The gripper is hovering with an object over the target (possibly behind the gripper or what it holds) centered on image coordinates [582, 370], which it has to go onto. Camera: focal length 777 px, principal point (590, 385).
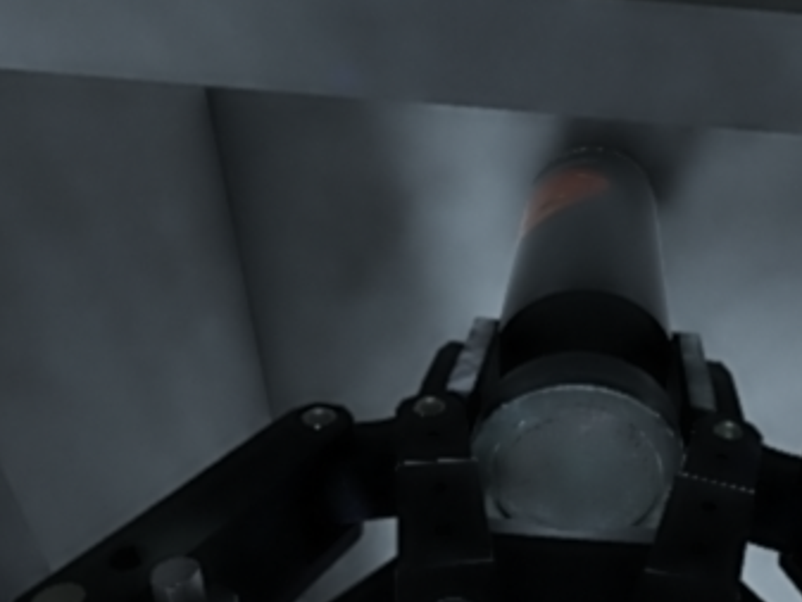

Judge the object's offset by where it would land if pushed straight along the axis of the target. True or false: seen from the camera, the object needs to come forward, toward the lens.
True
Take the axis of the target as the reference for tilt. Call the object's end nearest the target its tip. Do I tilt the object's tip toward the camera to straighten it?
Yes.
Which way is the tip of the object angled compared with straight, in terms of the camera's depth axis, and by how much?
Away from the camera, 4°
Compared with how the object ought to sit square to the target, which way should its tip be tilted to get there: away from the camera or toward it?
Toward it
